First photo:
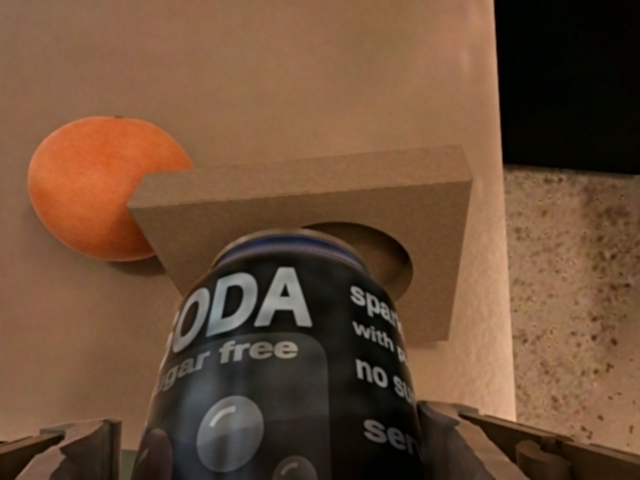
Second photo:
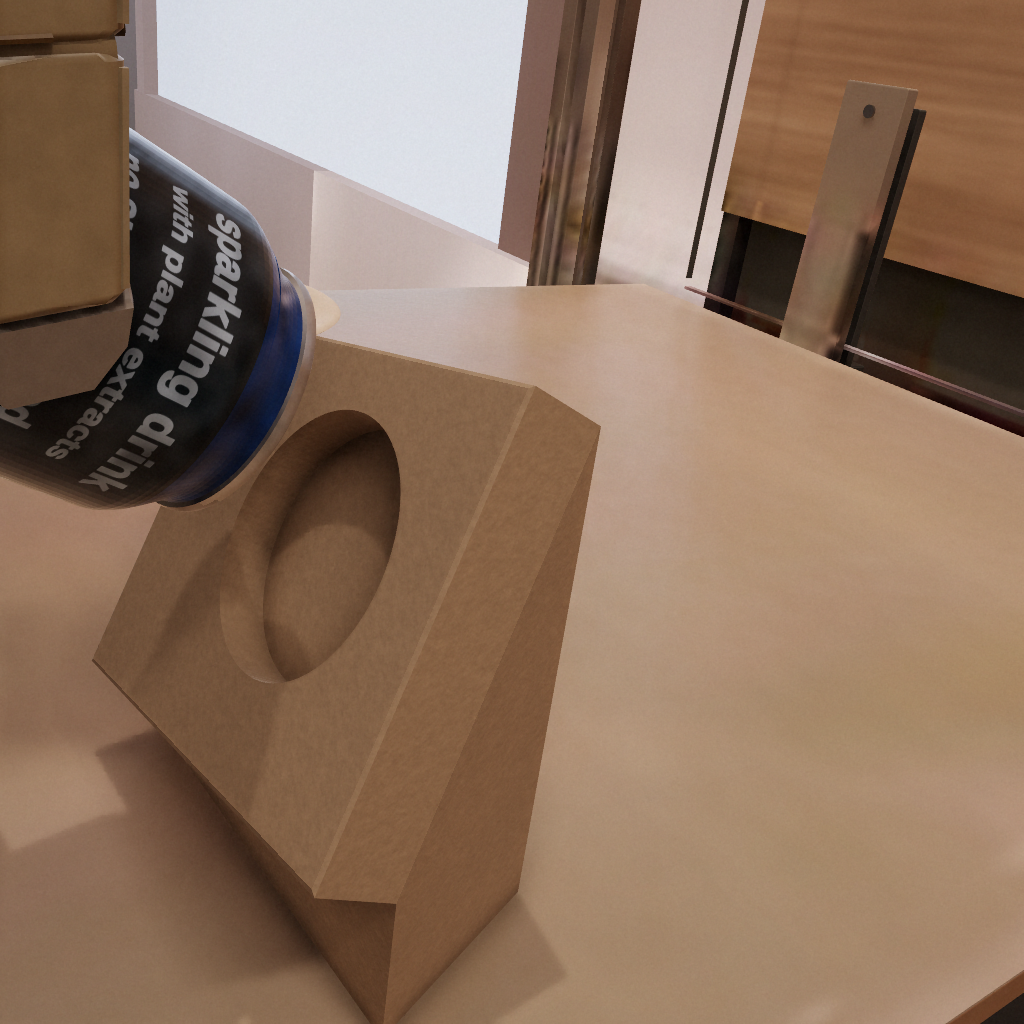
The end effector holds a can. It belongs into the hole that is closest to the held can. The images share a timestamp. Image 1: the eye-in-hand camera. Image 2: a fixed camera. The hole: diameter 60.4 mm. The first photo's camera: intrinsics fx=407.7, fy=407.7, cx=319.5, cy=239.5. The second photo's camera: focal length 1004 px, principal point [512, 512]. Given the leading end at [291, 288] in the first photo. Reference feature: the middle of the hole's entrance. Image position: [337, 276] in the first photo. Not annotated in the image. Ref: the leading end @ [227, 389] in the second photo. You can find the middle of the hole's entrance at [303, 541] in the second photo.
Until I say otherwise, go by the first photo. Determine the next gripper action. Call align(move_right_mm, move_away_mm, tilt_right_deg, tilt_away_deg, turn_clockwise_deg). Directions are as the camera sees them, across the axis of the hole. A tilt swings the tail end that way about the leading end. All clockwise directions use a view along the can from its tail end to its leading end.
align(16.6, 20.4, -3, 3, 0)
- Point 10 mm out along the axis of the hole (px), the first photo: [337, 295]
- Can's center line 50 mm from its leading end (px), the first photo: [284, 446]
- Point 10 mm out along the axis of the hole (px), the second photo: [264, 527]
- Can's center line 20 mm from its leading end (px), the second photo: [143, 345]
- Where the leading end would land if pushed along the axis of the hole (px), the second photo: [317, 431]
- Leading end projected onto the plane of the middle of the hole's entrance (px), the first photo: [297, 238]
